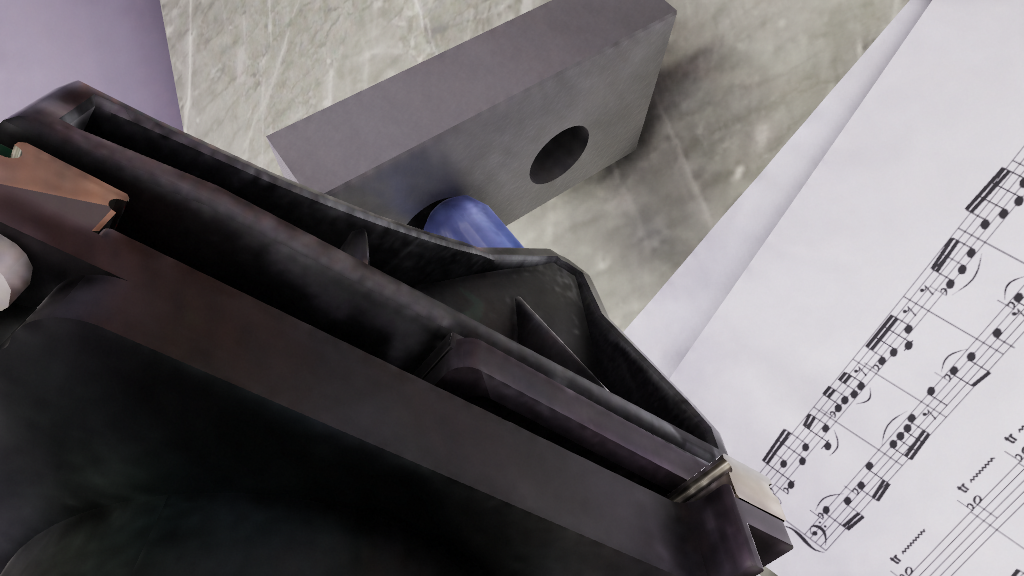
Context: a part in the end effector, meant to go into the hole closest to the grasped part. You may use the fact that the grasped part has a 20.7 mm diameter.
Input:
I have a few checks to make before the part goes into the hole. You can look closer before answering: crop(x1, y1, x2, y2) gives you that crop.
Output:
crop(390, 130, 550, 290)
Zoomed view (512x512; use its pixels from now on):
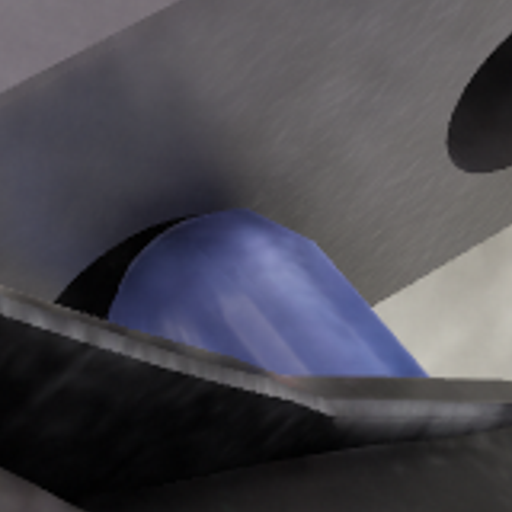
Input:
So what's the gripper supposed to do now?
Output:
Tilt the part's back end 5° nearer to the camera, pivoting on its leading end. Shift the part 5 mm to the left and 5 mm further from the camera. Then push it straight in.
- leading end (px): [170, 260]
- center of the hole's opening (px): [139, 311]
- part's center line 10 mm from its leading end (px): [239, 343]
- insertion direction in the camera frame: [-0.59, -0.73, 0.36]
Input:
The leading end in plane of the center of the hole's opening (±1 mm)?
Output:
yes
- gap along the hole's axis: 1 mm
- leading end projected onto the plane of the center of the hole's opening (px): [166, 255]
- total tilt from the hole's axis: 5°
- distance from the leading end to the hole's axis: 7 mm
